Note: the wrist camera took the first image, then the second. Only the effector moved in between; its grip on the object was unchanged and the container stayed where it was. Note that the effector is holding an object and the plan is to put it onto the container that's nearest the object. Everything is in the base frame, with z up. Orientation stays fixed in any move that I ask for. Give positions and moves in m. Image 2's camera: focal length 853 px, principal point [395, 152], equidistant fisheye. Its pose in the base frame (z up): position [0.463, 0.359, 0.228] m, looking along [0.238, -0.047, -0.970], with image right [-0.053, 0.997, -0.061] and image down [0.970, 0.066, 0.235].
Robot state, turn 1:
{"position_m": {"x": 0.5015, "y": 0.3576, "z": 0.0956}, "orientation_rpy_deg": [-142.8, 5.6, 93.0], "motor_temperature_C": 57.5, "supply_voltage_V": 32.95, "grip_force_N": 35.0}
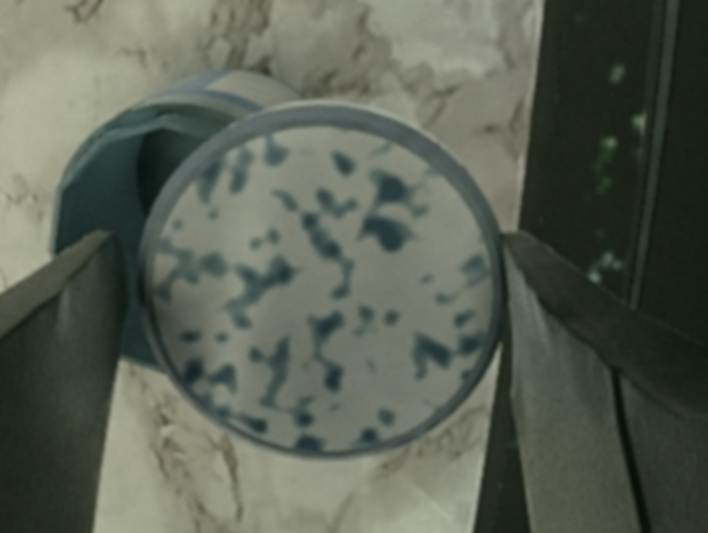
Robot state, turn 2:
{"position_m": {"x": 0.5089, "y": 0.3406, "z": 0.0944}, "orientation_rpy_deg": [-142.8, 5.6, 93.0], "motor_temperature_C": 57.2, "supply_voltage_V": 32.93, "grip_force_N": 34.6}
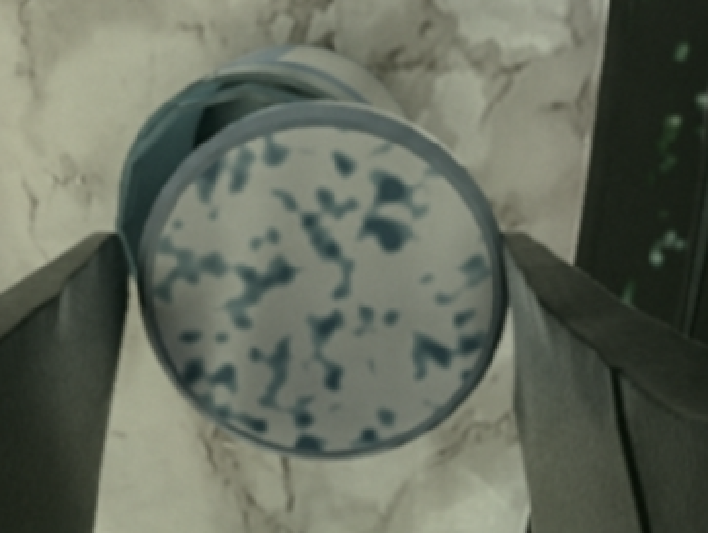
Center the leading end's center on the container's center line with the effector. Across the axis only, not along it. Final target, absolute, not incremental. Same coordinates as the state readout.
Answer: {"x": 0.5073, "y": 0.3227, "z": 0.0944}
